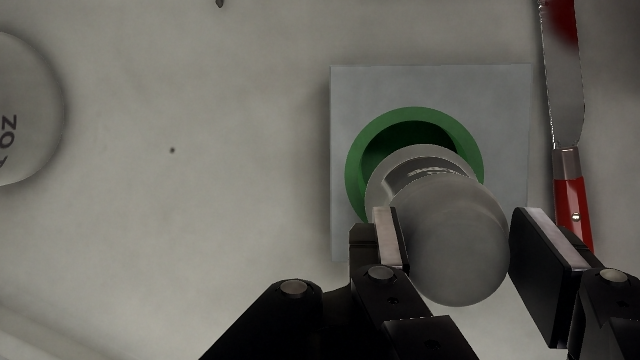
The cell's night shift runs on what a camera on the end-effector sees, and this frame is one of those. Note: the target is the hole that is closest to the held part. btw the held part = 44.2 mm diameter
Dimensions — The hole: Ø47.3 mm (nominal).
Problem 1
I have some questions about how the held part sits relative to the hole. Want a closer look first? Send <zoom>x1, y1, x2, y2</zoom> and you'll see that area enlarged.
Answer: <zoom>280, 40, 540, 300</zoom>
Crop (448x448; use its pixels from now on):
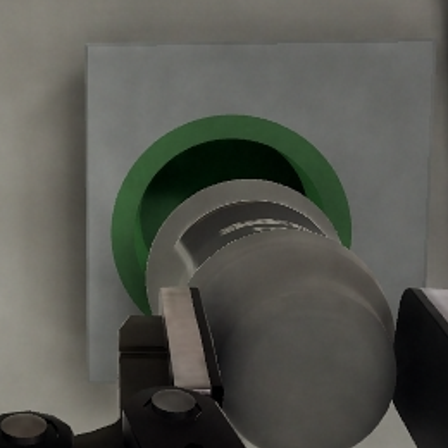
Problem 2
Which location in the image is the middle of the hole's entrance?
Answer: [229, 234]
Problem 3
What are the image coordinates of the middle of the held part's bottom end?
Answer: [244, 276]
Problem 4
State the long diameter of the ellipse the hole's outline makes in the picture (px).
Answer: 193 px
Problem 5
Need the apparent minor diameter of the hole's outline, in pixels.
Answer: 188 px
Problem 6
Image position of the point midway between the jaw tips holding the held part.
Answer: [294, 341]
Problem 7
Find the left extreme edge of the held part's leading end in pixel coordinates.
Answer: [145, 276]
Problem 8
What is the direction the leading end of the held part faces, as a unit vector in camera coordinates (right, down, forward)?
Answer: [0.03, -0.20, 0.98]
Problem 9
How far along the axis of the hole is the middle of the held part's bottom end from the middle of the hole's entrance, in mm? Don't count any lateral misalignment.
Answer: Unclear from nearly end-on: about 19 to 45 mm. A side view would help.
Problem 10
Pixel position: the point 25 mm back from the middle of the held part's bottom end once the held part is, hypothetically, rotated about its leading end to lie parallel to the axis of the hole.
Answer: [252, 298]
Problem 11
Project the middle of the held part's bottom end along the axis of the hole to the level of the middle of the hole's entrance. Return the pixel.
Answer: [238, 258]
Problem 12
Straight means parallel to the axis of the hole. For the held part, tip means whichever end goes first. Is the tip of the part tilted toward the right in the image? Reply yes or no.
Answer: no
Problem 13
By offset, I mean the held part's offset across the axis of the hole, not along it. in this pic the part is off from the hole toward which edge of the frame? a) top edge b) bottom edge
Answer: b
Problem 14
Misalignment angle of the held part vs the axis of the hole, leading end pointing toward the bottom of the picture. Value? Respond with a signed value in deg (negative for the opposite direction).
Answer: -3
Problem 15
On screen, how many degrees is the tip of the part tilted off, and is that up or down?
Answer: 3°, up
